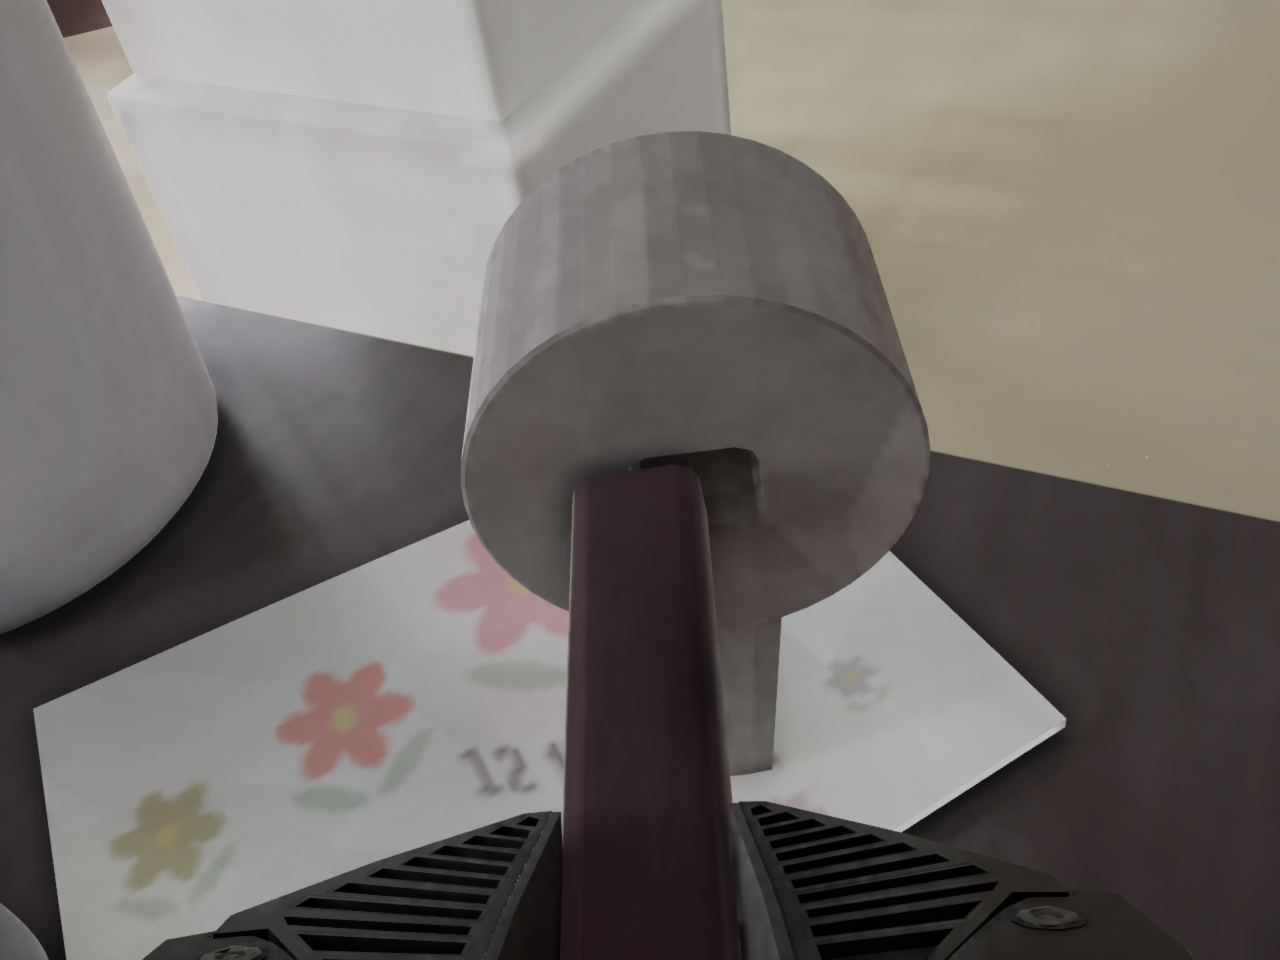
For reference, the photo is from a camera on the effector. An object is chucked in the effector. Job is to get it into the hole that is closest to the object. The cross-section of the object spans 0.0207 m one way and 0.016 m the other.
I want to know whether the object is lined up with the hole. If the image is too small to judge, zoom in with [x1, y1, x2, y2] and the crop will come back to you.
[360, 370, 950, 960]
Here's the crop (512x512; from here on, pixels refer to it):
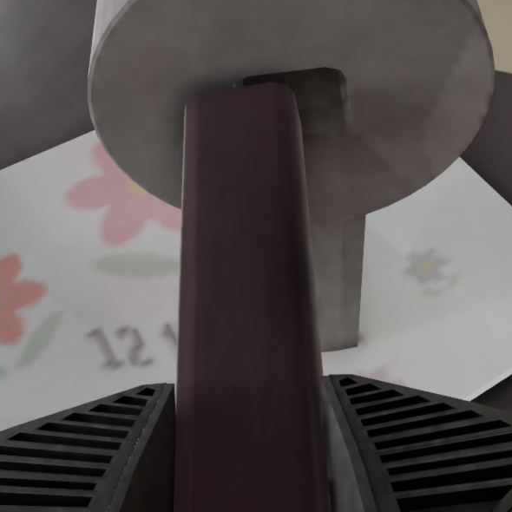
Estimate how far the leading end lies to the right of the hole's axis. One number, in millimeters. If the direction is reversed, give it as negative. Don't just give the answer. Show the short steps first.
Leading end at [243, 117], hole at [291, 104]
Gap along the axis ≈ 2.5 mm
Pushed straight in, it lands at [243, 108]
Its miss has a component of 48.2 px to the left
Scale that way ≈ 5.28 px/mm
Offset = 48.2 / 5.28 = 9.1 mm
Answer: -9.1
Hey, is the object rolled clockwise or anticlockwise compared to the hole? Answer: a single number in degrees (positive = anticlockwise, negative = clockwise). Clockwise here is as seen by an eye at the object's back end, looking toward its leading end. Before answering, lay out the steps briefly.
Across its leading end, its midline runs from [189, 125] to [297, 109]
Matched to the hole, that would run from [189, 123] to [298, 111]
So it's rolled about 3° anticlockwise
Answer: 3
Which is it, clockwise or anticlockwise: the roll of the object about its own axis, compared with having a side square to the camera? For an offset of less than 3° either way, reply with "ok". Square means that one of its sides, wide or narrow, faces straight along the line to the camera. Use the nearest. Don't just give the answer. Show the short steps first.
Across its leading end, its midline runs from [189, 125] to [297, 109]
Square to the camera, that would run from [188, 119] to [298, 116]
So it's rolled about 10° anticlockwise
Answer: anticlockwise
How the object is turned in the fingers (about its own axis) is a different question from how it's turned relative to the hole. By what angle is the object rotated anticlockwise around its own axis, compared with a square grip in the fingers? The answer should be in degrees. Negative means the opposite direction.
8
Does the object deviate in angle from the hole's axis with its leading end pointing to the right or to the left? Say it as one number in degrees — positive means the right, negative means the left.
1
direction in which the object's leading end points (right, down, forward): [-0.02, -0.69, 0.72]
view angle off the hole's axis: 45°
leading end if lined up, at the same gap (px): [292, 114]
